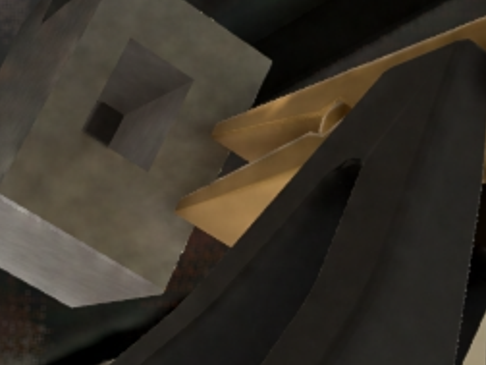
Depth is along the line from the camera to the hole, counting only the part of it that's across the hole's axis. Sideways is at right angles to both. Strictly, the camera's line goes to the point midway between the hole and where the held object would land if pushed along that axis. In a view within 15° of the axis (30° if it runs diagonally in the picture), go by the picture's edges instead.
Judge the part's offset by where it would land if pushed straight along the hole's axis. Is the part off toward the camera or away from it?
away
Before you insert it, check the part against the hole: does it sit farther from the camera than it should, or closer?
Farther
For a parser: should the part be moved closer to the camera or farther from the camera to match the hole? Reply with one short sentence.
It should be moved closer to the camera.
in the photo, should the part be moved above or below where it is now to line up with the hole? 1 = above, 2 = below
1
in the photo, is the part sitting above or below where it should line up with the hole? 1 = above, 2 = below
2
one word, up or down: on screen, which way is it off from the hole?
down
